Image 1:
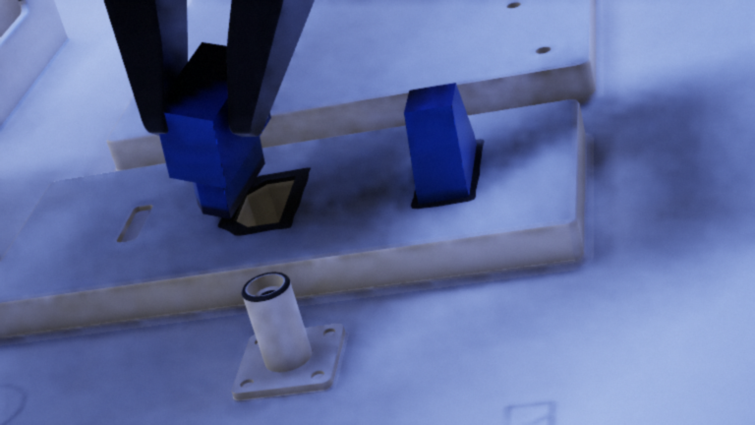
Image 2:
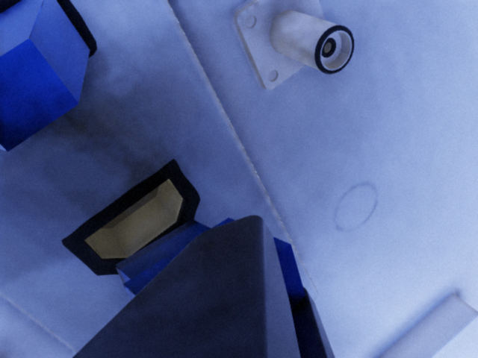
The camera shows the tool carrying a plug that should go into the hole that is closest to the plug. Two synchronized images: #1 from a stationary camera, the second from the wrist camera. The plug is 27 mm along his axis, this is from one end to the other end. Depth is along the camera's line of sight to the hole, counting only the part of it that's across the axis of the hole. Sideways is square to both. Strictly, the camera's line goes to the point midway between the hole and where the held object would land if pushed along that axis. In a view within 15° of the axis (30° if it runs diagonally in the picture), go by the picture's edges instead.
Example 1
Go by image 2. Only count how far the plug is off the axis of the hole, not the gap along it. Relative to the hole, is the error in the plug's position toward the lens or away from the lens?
Away from the lens
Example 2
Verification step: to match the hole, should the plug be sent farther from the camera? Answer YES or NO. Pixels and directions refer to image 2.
NO
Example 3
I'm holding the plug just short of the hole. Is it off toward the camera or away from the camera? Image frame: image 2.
It's off away from the camera.
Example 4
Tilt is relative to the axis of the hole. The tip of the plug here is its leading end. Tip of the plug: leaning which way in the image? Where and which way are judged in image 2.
Left
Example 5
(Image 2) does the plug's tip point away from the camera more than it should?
yes
